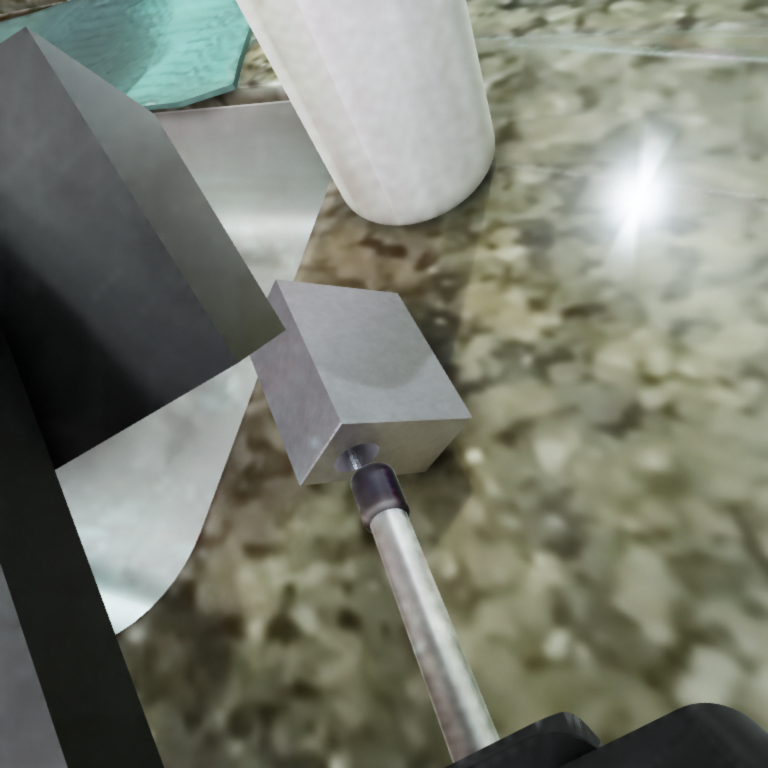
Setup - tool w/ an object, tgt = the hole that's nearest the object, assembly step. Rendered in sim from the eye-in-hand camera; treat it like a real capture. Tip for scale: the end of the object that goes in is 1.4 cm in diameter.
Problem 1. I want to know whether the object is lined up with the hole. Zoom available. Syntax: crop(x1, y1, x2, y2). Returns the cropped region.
crop(250, 380, 490, 620)
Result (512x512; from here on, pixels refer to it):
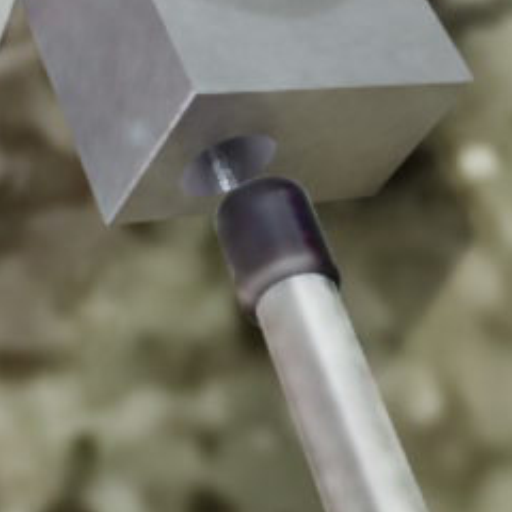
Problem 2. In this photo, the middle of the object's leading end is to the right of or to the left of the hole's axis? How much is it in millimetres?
1.7 mm right
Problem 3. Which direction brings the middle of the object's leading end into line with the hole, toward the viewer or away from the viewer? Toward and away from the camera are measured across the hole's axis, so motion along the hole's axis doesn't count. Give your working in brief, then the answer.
Leading end at (259, 205), hole at (228, 165)
Gap along the axis ≈ 5.9 mm
Pushed straight in, it lands at (243, 171)
Its miss has a component of 12.0 px away from the viewer
Scale that way ≈ 3.1 px/mm
Offset = 12.0 / 3.1 = 3.9 mm
=> Toward
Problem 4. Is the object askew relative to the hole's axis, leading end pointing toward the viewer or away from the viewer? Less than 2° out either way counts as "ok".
Away
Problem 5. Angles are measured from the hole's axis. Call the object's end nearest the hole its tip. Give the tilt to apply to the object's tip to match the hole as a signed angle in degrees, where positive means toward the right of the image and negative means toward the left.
-4°
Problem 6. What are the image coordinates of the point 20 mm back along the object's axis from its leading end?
(301, 317)
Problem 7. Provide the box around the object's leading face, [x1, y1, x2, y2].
[212, 170, 305, 238]
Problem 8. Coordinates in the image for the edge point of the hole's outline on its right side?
(275, 143)
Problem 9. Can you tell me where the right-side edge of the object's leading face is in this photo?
(304, 186)
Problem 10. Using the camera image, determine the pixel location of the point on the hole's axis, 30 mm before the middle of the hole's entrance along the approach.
(313, 353)
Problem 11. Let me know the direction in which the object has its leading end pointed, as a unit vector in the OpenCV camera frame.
[-0.29, -0.63, 0.72]
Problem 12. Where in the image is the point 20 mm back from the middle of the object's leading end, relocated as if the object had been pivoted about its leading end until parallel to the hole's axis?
(316, 328)
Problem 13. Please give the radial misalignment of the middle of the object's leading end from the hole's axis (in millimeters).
4.2
